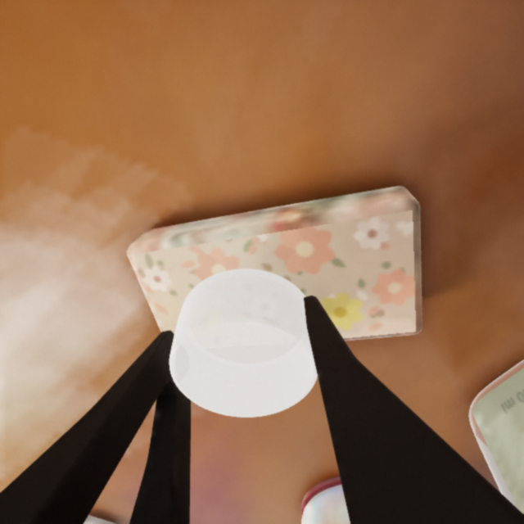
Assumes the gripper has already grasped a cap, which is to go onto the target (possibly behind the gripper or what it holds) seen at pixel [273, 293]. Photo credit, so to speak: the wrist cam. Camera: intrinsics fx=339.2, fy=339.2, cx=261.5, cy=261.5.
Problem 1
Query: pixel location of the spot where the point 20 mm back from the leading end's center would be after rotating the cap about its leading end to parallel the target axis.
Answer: x=234, y=367

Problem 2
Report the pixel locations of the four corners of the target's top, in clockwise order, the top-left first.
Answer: x=125, y=252, x=417, y=203, x=421, y=335, x=172, y=356

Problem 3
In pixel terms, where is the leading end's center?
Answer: x=247, y=323

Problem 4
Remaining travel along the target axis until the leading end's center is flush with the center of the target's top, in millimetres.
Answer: 19.3 mm

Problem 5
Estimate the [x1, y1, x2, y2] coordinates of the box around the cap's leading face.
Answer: [180, 267, 313, 368]

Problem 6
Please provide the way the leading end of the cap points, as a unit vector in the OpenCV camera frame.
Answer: [0.01, -0.53, 0.85]

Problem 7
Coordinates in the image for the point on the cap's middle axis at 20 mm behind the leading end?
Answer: x=244, y=371

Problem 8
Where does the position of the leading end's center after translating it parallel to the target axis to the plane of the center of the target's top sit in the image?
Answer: x=256, y=291

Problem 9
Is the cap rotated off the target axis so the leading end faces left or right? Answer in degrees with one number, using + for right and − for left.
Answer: -8.2

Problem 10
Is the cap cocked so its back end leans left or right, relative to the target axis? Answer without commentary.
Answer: Right

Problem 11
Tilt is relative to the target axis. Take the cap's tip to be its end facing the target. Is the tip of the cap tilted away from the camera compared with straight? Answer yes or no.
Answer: no

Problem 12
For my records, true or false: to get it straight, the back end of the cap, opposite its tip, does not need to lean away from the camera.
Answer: True

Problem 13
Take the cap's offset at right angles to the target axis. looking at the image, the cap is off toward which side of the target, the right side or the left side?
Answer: the left side

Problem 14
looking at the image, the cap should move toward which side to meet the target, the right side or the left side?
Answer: the right side
